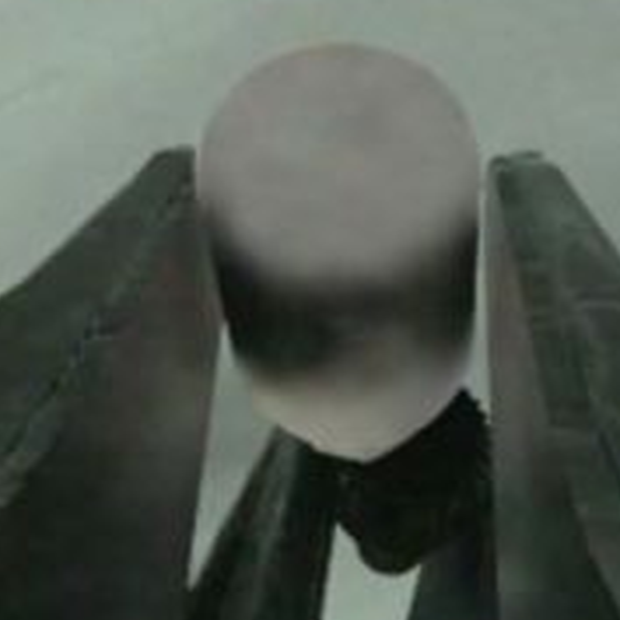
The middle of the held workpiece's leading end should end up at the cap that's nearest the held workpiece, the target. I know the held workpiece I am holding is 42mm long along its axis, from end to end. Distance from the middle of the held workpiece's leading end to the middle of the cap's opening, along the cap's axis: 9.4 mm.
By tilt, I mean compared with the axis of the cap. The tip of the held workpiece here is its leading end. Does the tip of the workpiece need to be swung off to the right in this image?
No.

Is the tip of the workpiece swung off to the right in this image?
Yes.

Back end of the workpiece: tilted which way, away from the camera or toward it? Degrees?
Toward the camera, 7.0°

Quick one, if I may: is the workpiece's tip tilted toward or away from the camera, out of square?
Away

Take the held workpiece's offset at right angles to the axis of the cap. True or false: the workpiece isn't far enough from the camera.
True

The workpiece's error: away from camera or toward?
Toward the camera.
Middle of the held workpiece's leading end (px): [358, 399]
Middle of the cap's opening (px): [411, 433]
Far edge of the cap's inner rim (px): [421, 373]
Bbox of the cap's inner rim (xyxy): [340, 373, 482, 497]
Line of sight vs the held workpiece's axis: 24.6°
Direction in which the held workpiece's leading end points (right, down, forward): [-0.02, 0.50, 0.87]
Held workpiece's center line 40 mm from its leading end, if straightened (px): [399, 111]
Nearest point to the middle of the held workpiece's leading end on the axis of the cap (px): [421, 381]
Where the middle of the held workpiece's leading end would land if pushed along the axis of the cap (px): [351, 451]
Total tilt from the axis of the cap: 8.6°
